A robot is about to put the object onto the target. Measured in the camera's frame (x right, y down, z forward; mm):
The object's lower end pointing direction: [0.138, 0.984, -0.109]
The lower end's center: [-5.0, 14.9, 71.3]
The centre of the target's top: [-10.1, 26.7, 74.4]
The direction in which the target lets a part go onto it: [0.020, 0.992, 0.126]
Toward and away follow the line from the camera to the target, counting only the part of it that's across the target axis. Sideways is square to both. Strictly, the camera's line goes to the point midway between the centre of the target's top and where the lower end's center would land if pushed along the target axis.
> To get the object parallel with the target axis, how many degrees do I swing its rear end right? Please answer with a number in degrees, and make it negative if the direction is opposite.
+5
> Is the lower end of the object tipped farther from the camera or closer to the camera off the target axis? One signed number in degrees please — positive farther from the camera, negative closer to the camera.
-14
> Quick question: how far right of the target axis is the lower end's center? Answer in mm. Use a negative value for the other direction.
+5
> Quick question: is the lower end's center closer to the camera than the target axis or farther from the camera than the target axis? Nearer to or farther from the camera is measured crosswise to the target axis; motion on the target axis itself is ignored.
closer
